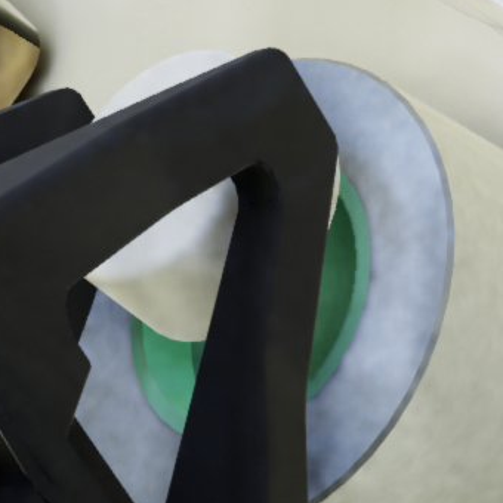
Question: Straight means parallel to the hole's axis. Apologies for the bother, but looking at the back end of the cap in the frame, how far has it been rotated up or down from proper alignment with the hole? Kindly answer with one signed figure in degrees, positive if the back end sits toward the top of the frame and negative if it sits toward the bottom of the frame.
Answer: +10°
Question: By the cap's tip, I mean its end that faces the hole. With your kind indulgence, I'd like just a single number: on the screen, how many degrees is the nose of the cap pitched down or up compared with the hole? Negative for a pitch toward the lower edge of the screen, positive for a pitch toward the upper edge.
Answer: -10°
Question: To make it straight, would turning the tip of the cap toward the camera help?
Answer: No
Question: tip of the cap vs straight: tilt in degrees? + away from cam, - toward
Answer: -6°
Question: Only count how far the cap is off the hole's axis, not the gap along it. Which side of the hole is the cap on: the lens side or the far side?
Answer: the lens side
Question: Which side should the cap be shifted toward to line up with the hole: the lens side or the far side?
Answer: the far side
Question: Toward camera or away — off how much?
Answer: 1.9 mm toward the camera.
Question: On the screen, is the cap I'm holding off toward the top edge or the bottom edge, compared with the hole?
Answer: top
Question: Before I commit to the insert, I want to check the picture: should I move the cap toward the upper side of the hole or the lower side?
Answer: Move it toward the lower side in the picture.
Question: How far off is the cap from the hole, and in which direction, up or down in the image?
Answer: 6.5 mm up
